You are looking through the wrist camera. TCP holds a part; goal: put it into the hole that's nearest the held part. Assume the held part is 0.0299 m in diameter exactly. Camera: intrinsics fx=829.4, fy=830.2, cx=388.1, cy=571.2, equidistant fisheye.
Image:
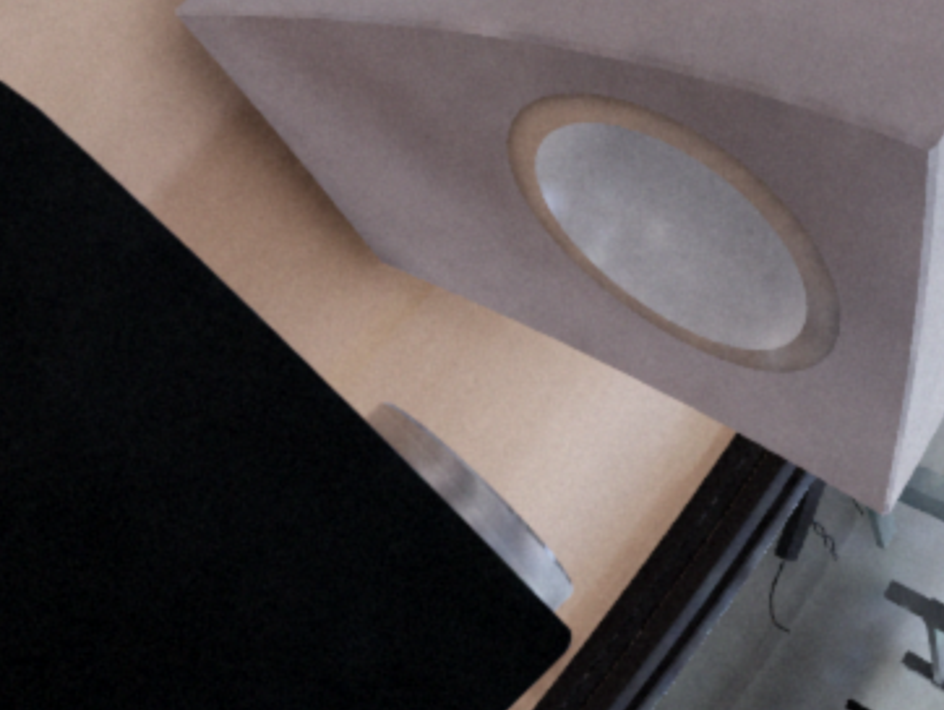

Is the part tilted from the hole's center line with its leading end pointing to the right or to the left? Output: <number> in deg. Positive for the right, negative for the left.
7
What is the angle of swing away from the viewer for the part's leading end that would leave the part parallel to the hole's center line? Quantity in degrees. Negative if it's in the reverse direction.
0
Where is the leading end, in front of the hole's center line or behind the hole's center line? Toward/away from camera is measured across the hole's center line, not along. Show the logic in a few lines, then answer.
Leading end at (477, 496), hole at (666, 243)
Gap along the axis ≈ 30.3 mm
Pushed straight in, it lands at (629, 293)
Its miss has a component of 61.7 px away from the viewer
Scale that way ≈ 3.91 px/mm
Offset = 61.7 / 3.91 = 15.8 mm
So: Behind
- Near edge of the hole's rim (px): (717, 174)
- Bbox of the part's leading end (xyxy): [381, 399, 575, 590]
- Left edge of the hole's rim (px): (536, 152)
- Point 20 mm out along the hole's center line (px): (554, 393)
